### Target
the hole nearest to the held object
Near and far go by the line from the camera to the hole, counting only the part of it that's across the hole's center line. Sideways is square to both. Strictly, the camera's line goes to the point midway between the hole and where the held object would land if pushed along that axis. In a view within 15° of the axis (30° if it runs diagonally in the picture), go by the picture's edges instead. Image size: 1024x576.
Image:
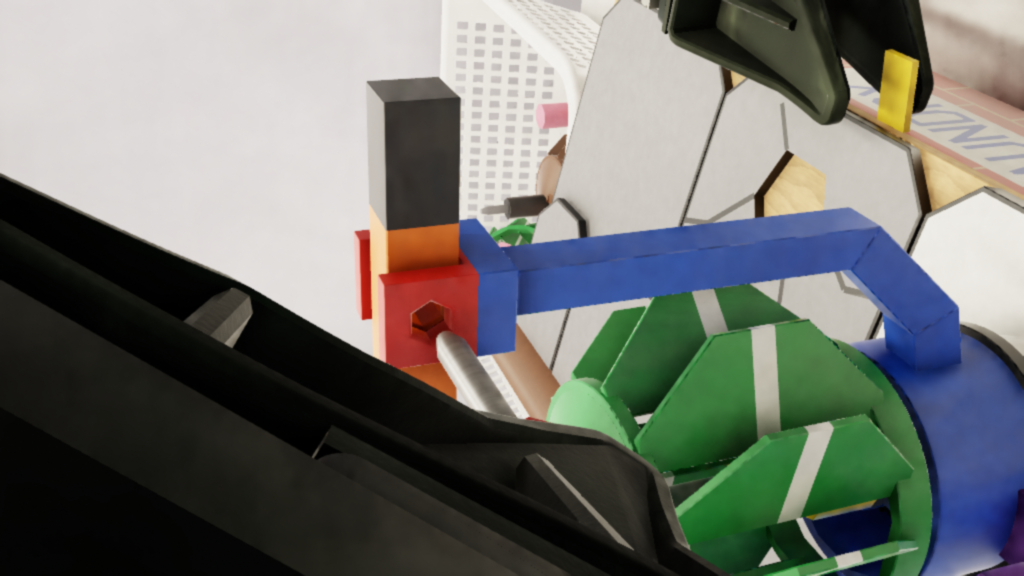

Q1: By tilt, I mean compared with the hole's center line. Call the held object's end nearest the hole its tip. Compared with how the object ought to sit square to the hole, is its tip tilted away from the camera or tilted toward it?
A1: Toward it

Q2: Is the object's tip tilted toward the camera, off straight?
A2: Yes.

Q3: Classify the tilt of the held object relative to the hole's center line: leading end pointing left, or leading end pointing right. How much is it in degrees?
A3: left, 1°

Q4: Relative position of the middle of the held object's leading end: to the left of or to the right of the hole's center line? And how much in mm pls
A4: right, 0.6 mm

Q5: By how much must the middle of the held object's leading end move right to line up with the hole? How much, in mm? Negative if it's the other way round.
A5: -0.6

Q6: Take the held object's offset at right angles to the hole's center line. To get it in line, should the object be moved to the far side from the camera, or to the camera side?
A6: To the camera side, 2.2 mm.
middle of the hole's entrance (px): (431, 323)
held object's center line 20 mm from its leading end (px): (488, 405)
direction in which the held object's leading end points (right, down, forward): [-0.42, -0.55, 0.72]
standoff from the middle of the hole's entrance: 2.9 mm
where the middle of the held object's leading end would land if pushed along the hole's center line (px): (439, 329)
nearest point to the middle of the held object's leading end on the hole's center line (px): (436, 330)
